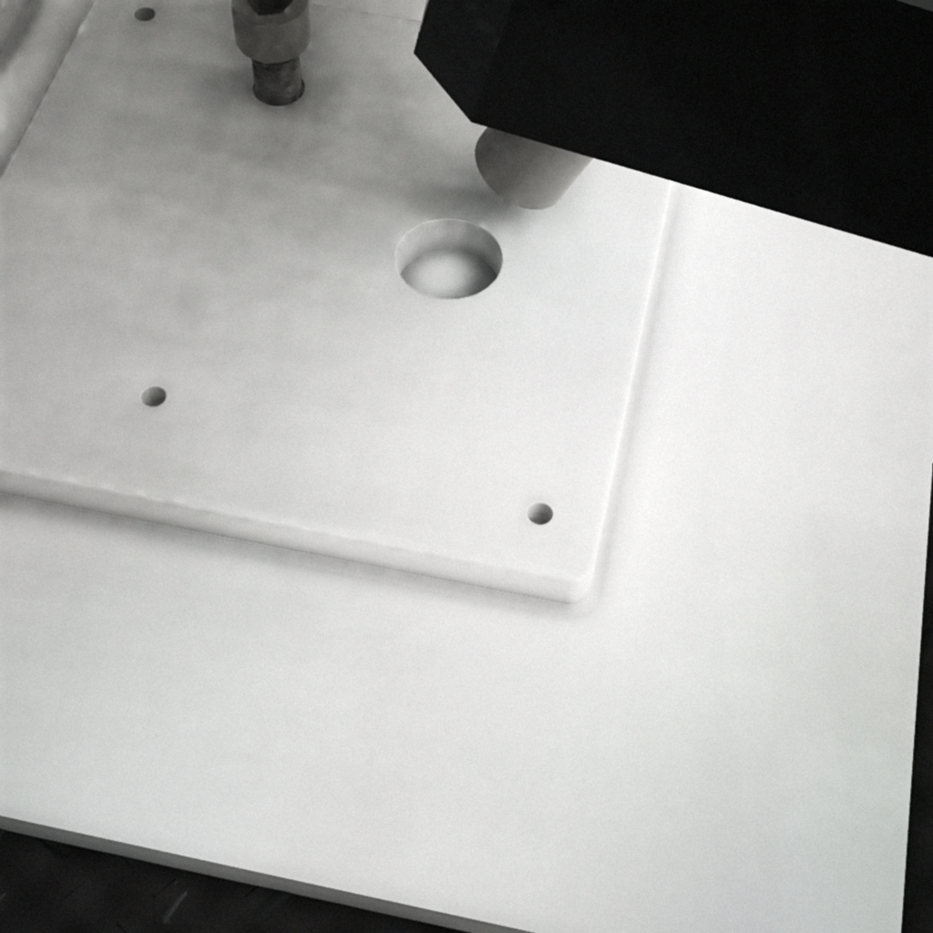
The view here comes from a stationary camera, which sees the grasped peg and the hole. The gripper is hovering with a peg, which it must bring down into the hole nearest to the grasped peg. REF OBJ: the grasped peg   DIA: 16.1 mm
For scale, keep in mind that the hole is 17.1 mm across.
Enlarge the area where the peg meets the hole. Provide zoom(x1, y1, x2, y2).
zoom(360, 70, 780, 490)
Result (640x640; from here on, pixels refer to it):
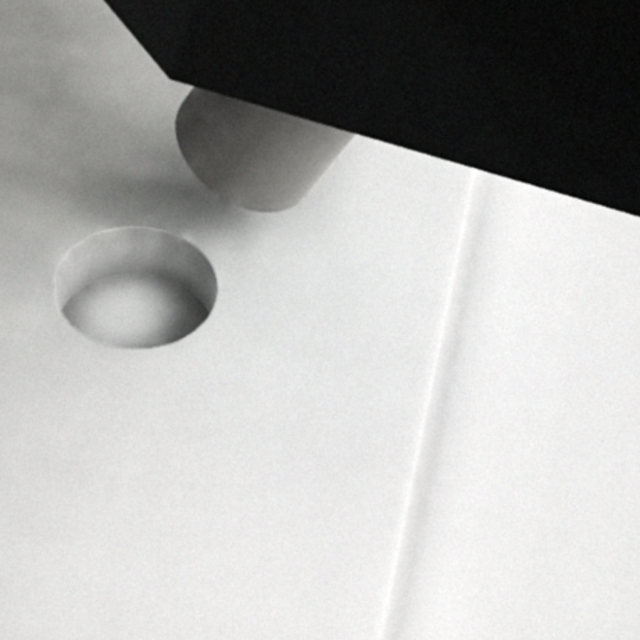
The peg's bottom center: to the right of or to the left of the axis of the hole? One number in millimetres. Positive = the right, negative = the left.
10.7
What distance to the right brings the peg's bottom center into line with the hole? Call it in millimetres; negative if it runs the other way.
-10.7
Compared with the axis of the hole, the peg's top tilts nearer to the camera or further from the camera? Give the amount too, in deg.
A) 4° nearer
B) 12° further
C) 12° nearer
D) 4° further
A
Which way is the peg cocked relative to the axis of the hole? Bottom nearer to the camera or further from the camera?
further
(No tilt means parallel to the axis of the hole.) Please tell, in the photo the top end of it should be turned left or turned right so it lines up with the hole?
left
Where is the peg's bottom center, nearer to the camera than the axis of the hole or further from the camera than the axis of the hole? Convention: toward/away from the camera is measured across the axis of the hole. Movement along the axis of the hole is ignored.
further
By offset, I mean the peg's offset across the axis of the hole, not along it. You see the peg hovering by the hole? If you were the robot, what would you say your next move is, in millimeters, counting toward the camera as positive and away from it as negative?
+9.4 mm
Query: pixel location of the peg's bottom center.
[242, 151]
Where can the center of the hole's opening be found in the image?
[135, 285]
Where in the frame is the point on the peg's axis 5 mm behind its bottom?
[264, 122]
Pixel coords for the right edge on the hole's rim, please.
[217, 288]
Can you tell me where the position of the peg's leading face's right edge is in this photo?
[309, 175]
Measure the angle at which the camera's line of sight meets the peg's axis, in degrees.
48°
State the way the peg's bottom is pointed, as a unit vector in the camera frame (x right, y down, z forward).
[-0.43, 0.45, 0.78]
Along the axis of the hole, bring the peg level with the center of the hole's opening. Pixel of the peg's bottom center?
[237, 224]
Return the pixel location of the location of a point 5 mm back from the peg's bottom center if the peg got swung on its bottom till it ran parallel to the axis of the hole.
[244, 116]
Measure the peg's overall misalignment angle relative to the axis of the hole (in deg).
25°
